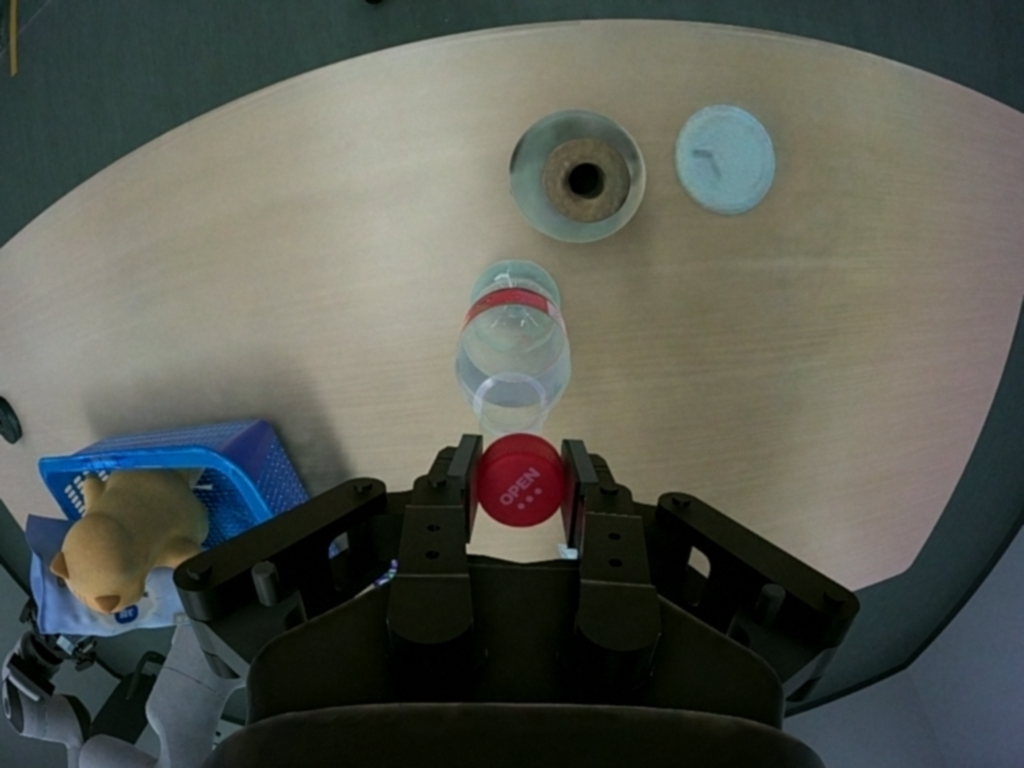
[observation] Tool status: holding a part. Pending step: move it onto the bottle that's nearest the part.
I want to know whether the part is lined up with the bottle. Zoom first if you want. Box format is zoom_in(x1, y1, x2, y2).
zoom_in(400, 320, 620, 540)
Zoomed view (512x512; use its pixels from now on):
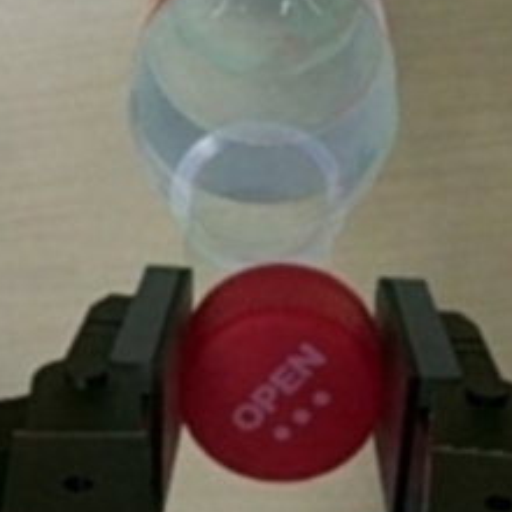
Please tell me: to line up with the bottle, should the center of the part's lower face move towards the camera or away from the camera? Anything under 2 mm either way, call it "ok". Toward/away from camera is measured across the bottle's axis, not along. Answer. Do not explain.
ok
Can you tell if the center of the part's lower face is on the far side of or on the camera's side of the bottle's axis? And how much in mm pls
0 mm
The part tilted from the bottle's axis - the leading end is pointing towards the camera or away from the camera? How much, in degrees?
away, 13°
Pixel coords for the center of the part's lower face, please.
(281, 352)
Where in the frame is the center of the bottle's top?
(259, 202)
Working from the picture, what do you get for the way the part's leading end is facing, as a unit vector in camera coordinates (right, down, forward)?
[0.03, -0.29, 0.96]
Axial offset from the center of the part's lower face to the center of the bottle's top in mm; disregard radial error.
41 mm
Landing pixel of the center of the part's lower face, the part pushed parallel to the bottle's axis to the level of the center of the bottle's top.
(282, 204)
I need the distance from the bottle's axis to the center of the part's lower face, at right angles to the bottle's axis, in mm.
4 mm
